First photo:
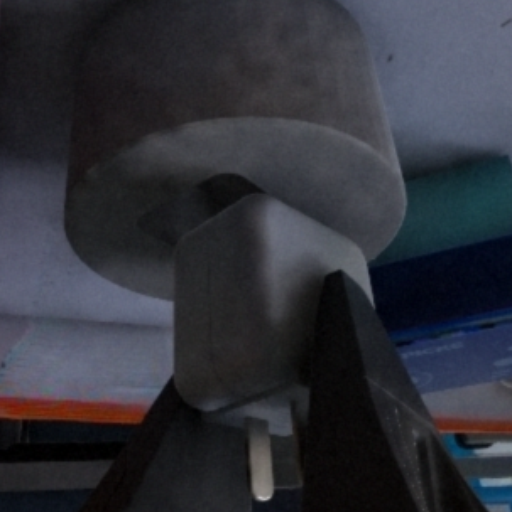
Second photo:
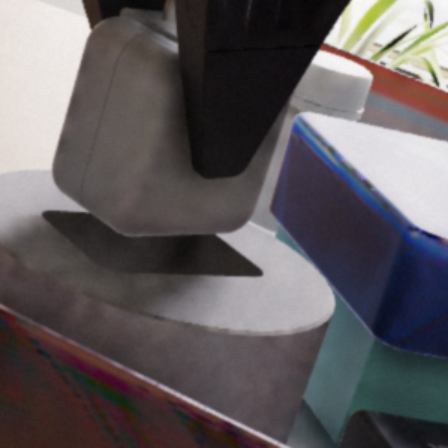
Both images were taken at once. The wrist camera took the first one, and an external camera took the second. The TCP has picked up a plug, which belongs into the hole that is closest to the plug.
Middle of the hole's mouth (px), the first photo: (238, 233)
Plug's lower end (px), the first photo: (271, 236)
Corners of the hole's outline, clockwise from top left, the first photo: (127, 223), (229, 166), (338, 243), (245, 283)
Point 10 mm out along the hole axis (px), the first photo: (241, 269)
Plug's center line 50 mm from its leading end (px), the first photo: (291, 449)
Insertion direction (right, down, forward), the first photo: [-0.09, -0.86, 0.51]
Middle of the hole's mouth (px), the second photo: (153, 243)
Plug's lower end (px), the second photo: (146, 214)
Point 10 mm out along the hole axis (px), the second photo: (166, 201)
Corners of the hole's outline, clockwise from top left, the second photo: (33, 209), (195, 218), (272, 277), (104, 272)
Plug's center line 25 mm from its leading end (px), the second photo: (178, 109)
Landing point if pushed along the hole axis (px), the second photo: (142, 228)
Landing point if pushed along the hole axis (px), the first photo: (269, 224)

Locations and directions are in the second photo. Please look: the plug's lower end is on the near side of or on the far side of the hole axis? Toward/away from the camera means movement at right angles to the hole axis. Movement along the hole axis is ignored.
Far side

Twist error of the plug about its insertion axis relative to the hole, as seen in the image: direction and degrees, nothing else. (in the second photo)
counterclockwise 7°

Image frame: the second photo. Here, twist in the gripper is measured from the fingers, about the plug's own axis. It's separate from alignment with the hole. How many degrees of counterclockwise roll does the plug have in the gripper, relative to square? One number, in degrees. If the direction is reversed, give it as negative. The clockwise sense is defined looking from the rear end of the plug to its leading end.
+8
